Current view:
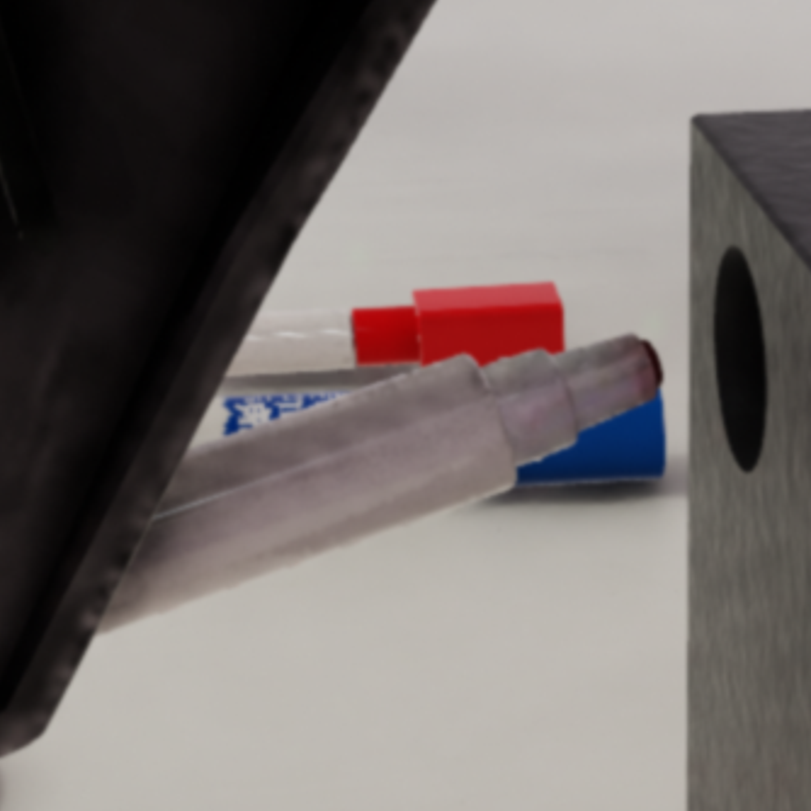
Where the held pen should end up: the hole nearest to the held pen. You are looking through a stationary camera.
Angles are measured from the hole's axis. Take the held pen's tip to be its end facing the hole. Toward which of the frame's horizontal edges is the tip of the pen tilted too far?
Toward the top edge
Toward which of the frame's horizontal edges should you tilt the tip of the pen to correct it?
Toward the bottom edge
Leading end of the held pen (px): [657, 360]
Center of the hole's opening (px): [739, 360]
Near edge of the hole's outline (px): [765, 358]
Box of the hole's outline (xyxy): [713, 245, 766, 472]
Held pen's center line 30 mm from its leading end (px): [251, 504]
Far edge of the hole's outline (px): [715, 361]
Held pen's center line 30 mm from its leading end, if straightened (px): [222, 387]
